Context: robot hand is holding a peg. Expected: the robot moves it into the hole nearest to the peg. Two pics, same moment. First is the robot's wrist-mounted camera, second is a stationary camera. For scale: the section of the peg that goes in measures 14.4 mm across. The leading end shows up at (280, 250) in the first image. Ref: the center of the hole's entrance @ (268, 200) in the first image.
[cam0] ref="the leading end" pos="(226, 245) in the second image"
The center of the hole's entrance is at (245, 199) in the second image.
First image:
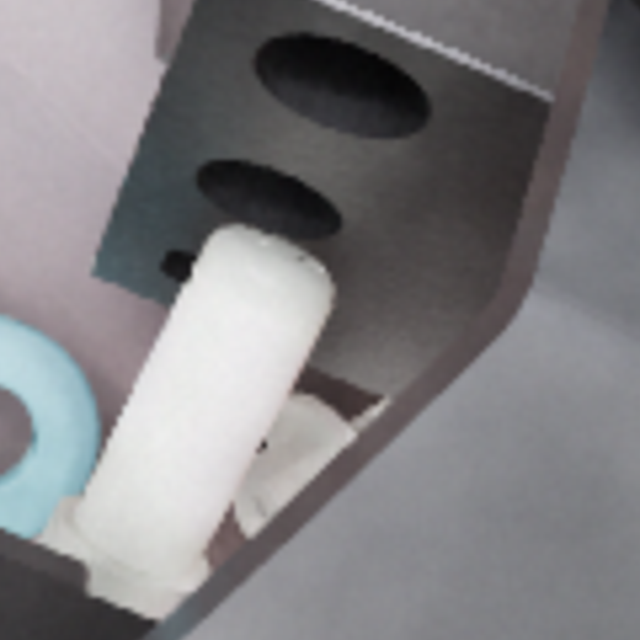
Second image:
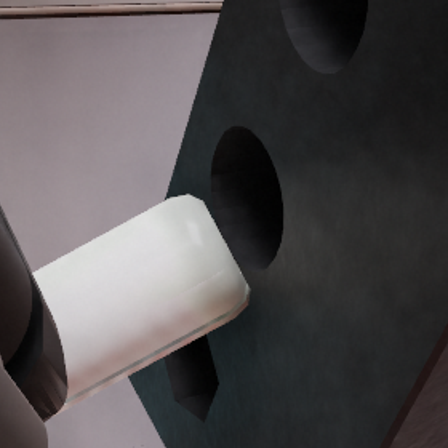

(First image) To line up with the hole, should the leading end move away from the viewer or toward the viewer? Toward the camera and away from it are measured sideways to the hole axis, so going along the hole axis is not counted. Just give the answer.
toward

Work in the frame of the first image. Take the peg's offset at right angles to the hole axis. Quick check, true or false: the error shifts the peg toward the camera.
False

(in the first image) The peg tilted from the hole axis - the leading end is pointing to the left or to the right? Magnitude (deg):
right, 5.4°

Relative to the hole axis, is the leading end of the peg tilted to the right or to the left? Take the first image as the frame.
right

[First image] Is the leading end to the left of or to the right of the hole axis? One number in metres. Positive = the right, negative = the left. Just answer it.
+0.0030

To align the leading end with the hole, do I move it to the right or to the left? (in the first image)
left

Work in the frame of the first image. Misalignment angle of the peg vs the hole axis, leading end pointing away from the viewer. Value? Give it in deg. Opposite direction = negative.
-32.8

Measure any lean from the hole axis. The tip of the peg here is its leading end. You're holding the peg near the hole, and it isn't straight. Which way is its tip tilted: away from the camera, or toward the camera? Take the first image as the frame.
toward

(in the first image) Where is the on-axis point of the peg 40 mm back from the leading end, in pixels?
(117, 571)

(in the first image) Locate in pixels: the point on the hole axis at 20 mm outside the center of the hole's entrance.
(199, 379)

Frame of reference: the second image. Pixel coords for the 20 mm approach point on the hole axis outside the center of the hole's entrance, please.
(77, 226)

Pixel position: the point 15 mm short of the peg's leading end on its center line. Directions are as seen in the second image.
(105, 311)

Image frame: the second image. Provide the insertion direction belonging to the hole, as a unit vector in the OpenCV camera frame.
[0.84, -0.24, 0.49]

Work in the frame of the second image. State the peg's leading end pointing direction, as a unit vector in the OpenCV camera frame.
[0.88, -0.47, -0.03]

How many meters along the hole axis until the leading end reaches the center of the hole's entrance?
0.0031 m

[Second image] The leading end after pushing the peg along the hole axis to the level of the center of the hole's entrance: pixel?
(251, 241)

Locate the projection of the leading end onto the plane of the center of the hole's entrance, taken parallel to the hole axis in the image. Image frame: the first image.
(290, 223)
